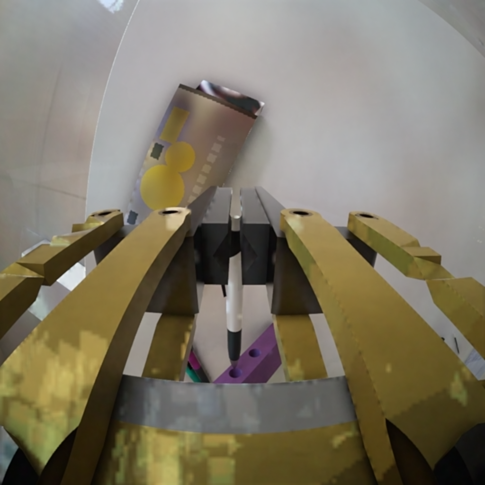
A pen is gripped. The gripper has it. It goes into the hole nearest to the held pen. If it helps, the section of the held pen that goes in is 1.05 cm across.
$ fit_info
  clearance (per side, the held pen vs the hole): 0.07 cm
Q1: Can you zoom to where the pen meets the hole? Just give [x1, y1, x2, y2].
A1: [200, 320, 300, 420]
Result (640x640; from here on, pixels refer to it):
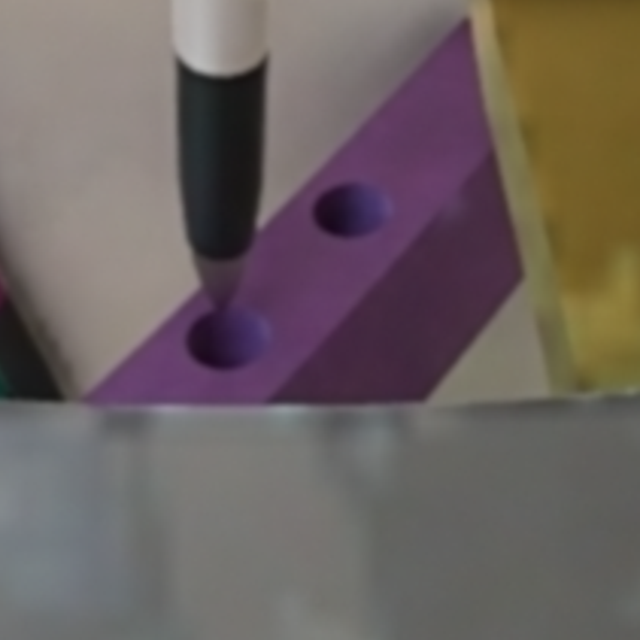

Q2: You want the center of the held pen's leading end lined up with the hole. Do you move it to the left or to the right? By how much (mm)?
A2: 0 mm

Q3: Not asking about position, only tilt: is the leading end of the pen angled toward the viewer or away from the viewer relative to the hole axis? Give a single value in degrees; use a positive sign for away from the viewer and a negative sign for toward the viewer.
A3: 8

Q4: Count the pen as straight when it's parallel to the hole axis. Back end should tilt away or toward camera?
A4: away

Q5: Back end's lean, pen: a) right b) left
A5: a

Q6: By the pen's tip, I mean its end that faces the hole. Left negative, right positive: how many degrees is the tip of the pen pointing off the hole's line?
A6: -6°
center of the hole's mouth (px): (227, 338)
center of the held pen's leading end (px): (220, 306)
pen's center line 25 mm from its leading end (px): (220, 199)
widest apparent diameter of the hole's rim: 85 px
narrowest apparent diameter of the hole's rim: 62 px
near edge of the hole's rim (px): (233, 370)
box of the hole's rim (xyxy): [185, 307, 270, 370]

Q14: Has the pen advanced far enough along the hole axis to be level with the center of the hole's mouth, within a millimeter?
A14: no
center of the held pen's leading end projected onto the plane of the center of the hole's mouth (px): (226, 337)
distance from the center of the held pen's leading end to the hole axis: 0 mm
